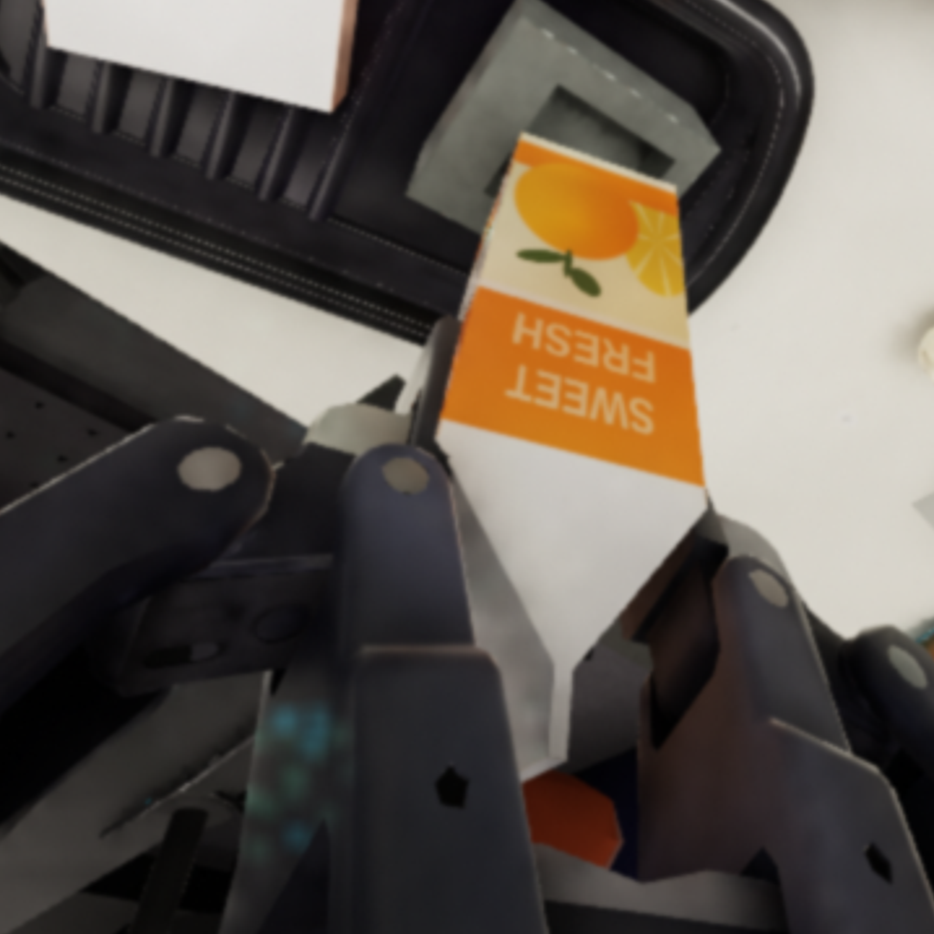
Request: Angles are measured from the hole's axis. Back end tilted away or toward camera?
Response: away
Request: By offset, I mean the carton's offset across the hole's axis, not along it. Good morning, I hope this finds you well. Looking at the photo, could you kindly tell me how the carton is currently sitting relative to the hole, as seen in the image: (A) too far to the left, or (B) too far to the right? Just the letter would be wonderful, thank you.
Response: A
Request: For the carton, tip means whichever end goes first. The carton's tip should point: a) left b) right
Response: a
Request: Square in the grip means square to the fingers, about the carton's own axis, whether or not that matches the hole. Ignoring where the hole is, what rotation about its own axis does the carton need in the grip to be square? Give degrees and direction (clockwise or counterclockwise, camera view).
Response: 6.7° clockwise
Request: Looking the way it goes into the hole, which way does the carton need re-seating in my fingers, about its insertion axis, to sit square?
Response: Clockwise
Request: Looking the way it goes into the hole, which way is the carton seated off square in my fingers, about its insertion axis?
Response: Counterclockwise
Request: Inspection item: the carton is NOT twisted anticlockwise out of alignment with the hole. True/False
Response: False
